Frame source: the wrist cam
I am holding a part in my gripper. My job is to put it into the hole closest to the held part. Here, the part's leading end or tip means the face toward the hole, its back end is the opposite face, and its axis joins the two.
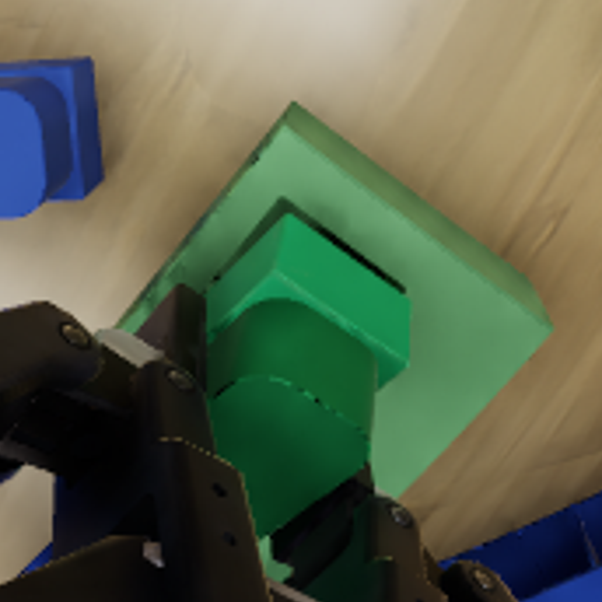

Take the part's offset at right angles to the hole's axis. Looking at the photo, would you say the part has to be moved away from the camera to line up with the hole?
Yes
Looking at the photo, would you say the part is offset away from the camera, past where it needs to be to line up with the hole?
No
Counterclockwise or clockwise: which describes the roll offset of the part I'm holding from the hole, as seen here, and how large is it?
Clockwise, 2°.
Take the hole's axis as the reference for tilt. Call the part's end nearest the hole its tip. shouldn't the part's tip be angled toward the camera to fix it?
no
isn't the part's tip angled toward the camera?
yes
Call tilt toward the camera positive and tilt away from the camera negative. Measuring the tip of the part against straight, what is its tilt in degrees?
+18°
